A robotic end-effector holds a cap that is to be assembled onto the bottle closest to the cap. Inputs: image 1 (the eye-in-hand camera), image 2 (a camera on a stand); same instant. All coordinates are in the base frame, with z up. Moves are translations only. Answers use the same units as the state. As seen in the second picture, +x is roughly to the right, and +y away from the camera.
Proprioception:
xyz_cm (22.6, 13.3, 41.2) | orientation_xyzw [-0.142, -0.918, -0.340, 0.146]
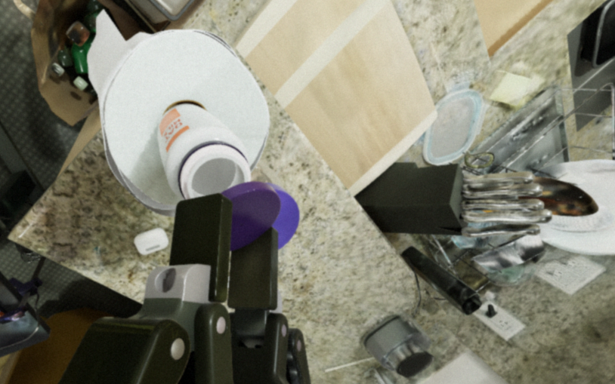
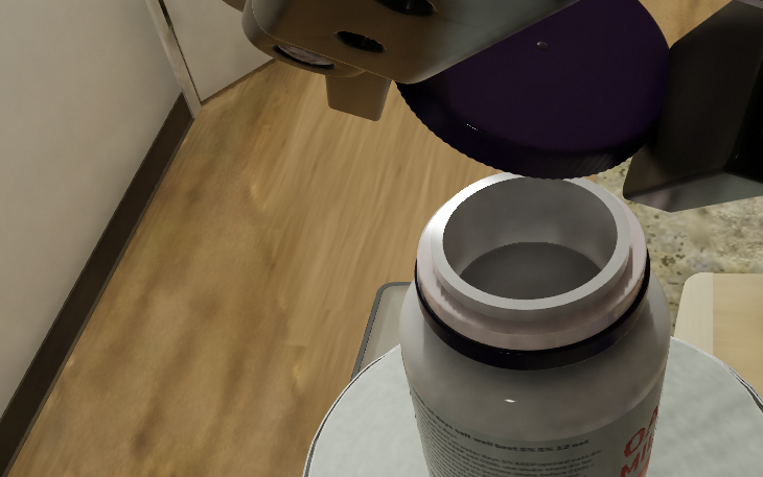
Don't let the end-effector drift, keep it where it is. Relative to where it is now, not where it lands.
(0.0, 0.0, 0.0)
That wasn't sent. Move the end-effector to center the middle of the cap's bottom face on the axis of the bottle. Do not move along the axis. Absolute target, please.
(22.6, 13.3, 41.2)
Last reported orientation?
[-0.142, -0.918, -0.340, 0.146]
